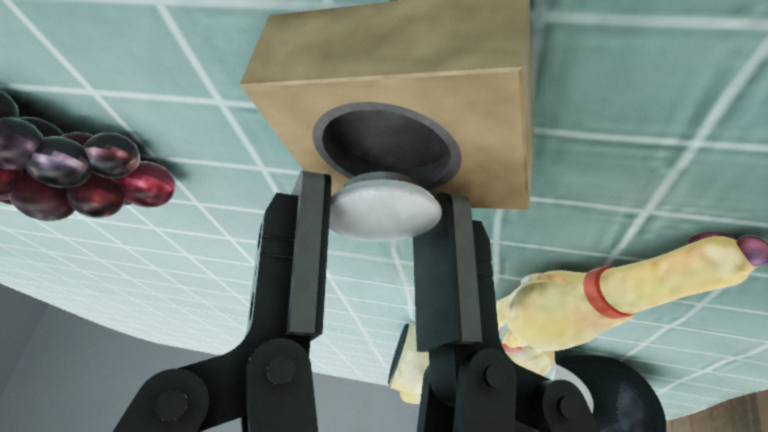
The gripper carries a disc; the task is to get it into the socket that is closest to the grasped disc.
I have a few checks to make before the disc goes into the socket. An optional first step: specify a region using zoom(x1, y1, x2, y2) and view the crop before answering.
zoom(250, 40, 490, 280)
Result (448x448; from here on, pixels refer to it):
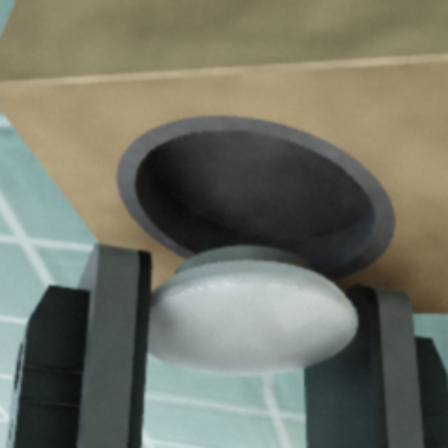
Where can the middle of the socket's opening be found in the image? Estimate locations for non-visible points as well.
(253, 210)
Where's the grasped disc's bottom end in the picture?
(244, 281)
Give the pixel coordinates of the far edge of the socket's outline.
(240, 269)
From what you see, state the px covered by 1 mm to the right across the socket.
7.5
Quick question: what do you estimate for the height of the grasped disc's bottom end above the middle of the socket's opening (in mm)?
7.5
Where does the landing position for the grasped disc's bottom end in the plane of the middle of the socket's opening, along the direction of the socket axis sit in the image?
(255, 235)
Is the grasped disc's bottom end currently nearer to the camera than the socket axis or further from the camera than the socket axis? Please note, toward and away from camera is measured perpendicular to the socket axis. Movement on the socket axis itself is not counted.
further
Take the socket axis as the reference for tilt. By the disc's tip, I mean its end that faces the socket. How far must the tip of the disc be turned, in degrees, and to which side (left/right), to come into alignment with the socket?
12 degrees, right
